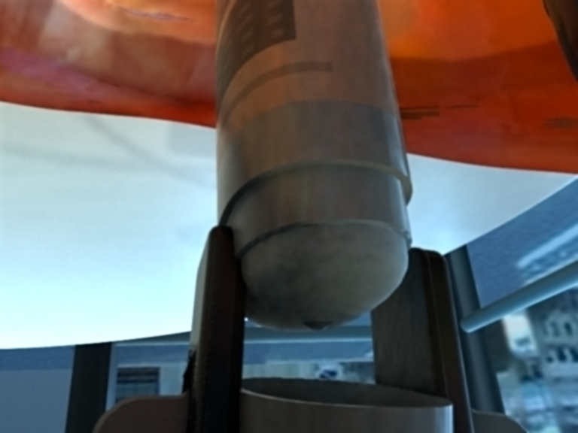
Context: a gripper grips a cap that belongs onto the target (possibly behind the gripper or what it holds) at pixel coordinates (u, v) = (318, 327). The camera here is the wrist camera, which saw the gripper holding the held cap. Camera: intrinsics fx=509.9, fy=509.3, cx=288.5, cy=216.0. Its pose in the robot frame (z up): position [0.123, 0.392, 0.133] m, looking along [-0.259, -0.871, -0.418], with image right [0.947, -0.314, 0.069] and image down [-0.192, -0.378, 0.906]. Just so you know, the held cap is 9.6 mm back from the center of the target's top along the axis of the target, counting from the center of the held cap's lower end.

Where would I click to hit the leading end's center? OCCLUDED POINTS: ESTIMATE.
(328, 388)
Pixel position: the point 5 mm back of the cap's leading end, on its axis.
(327, 422)
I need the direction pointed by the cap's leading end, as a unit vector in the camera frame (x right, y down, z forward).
[0.05, -0.97, 0.24]
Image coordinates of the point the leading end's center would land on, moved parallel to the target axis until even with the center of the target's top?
(322, 329)
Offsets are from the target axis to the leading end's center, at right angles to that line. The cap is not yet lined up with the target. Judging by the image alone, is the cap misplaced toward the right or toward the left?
Toward the right
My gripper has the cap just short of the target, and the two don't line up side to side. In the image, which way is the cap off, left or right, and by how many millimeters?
Right, 0.7 mm
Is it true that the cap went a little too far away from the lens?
Yes
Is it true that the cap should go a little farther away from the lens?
No
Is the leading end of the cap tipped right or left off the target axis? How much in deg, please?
right, 8°
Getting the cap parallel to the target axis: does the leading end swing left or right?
left
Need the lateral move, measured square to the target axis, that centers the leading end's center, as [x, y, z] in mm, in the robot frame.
[-0.2, 1.8, 0.0]
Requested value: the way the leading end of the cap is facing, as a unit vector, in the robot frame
[0.17, 0.14, -0.97]
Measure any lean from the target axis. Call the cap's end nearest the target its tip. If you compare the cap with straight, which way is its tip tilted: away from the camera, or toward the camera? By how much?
Toward the camera, 11 degrees
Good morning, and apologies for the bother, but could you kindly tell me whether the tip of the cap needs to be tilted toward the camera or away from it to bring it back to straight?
Away
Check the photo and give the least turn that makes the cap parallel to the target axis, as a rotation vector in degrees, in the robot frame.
[-8, 10, 0]
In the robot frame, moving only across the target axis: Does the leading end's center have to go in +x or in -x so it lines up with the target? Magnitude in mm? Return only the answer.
-x, 0.2 mm
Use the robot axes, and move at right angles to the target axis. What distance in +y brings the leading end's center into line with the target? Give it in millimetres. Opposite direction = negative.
1.8
